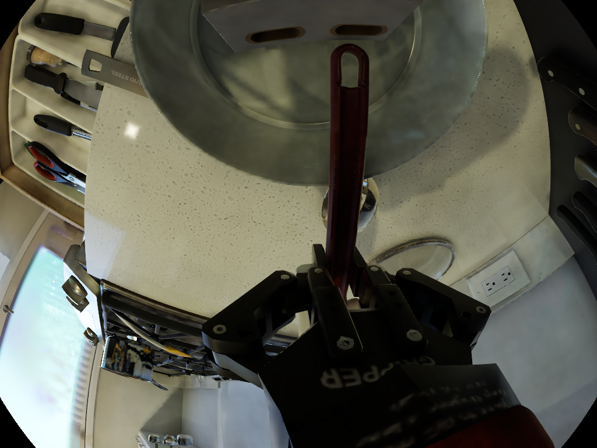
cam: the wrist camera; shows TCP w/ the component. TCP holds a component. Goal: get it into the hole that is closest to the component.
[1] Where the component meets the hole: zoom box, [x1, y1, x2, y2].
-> [260, 0, 440, 180]
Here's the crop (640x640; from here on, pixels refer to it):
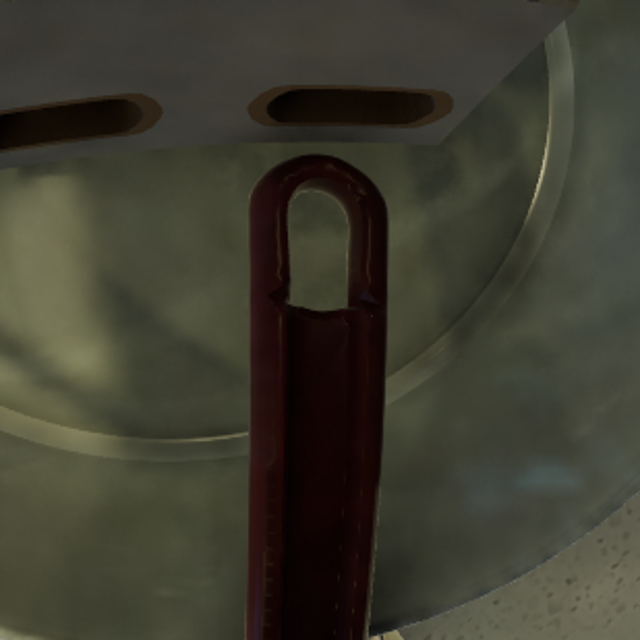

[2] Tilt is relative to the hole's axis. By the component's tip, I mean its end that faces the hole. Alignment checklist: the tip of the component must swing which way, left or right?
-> left

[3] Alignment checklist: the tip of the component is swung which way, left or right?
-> right

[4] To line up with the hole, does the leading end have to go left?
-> No

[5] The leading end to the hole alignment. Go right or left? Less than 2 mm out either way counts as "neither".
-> Right

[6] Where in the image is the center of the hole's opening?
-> [351, 107]

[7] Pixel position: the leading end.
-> [318, 155]

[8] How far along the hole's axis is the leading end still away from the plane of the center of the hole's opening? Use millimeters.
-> 3 mm

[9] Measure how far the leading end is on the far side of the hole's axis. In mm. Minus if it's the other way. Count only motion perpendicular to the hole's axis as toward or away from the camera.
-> 10

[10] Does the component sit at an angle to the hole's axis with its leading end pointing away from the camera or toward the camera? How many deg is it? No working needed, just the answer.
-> Toward, 3°

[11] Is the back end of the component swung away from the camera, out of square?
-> Yes

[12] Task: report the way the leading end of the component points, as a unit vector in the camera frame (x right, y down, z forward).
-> [0.00, -0.90, -0.43]

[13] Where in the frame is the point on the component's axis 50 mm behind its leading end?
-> [313, 483]

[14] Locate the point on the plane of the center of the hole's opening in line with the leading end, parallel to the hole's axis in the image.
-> [315, 137]
